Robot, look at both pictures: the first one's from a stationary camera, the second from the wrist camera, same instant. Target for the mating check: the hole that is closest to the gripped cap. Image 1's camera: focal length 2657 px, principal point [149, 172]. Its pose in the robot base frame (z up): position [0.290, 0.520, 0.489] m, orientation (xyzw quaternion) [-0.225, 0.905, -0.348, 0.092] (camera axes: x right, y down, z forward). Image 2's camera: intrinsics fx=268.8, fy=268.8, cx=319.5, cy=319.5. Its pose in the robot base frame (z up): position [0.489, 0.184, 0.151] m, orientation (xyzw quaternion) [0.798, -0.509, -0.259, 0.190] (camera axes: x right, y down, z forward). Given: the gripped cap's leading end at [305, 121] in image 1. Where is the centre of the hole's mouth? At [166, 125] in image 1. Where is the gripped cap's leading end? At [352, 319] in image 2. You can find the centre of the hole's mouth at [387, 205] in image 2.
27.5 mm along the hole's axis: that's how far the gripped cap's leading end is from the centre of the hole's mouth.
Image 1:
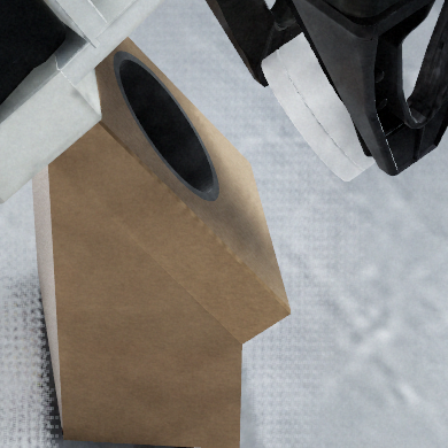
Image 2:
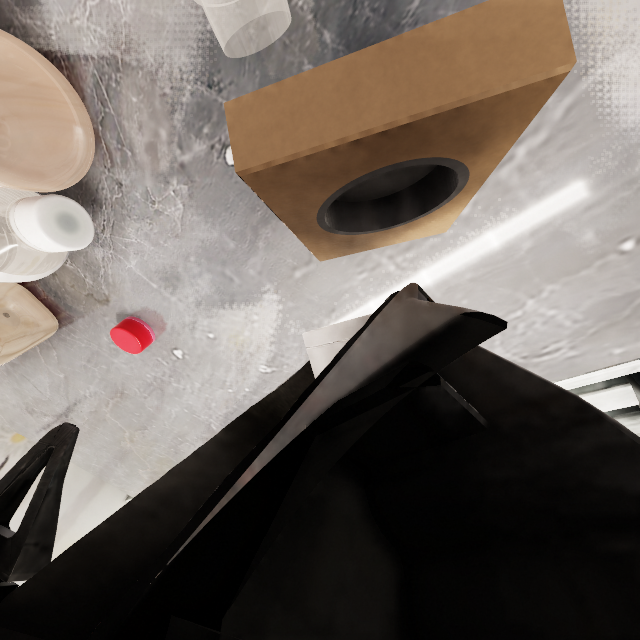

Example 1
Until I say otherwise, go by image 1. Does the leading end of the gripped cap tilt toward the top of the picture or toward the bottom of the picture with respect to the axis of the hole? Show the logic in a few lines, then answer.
Leading end at [305, 121]
10 mm back along its center line: [343, 93]
If it were straight, that would be at [344, 95]
The difference has a component of 2.0 px toward the top of the picture
At about 4.82 px/mm, that's 2.0 / 4.82 = 0.4 mm
Its rear end leans asin(0.4 / 10) = 2° that way, so its leading end points toward the bottom of the picture
Answer: down

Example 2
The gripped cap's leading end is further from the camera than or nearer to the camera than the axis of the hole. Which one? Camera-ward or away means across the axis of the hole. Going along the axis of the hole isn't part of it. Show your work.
Image 1: leading end at [305, 121], hole at [166, 125]
Image 2: leading end at [352, 319], hole at [387, 205]
Let g be the gap along the axis, d the offset away from image 1's camera, and s the offset downward in image 1
s ≈ 15.3 mm
In image 1 it looks 24.5 mm out along the axis: 0.96 g + 0.26 d = 24.5
In image 2 it looks -16.0 mm across the axis (right is positive): 0.73 d - 0.68 s = -16.0
Solving: g = 27.6 mm, d = -7.7 mm
Answer: nearer

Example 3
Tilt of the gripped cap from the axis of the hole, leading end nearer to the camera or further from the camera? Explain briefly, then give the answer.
If it were straight, the gripped cap would be seen about 77° from end-on
It's seen about 82° from end-on
Its rear end leans 82 - 77 = 5° further from the camera, so its leading end points nearer to the camera
Answer: nearer
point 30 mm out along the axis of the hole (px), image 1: [280, 49]
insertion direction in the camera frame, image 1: [-0.80, 0.53, 0.28]
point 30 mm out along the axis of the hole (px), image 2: [409, 318]
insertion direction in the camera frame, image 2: [-0.18, -0.98, 0.04]
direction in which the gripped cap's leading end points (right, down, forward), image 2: [-0.26, -0.96, 0.05]
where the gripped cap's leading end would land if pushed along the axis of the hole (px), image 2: [335, 230]
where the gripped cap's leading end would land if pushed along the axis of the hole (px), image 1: [198, 191]

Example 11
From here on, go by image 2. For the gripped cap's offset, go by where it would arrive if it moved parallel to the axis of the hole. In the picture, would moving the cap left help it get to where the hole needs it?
No

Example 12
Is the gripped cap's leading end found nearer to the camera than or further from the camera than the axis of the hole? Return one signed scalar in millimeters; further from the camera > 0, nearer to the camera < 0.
7.6

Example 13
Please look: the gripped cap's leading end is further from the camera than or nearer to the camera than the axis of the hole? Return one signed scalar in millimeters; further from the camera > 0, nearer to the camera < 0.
7.6
